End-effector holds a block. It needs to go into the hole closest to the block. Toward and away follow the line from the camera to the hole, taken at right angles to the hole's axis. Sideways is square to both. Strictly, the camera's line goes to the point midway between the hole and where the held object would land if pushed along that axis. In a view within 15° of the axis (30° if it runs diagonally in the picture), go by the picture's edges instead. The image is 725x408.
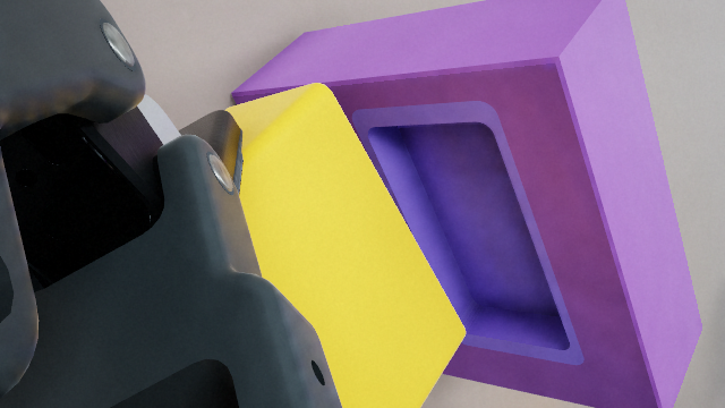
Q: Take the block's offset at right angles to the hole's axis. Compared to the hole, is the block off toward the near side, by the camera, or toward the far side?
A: Toward the near side, 5.7 mm.
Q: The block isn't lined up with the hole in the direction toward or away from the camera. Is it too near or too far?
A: Too near
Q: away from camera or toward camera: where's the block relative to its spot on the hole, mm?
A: toward camera, 5.7 mm
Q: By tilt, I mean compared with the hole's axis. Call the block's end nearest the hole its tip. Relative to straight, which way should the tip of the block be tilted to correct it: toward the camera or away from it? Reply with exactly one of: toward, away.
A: toward
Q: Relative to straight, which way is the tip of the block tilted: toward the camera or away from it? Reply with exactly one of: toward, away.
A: away
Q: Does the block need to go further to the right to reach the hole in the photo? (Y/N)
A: Y
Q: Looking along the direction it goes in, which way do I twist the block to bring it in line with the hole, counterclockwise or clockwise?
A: Twist it 6° clockwise.
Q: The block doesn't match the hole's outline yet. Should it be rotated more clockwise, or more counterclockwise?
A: It should be rotated more clockwise.
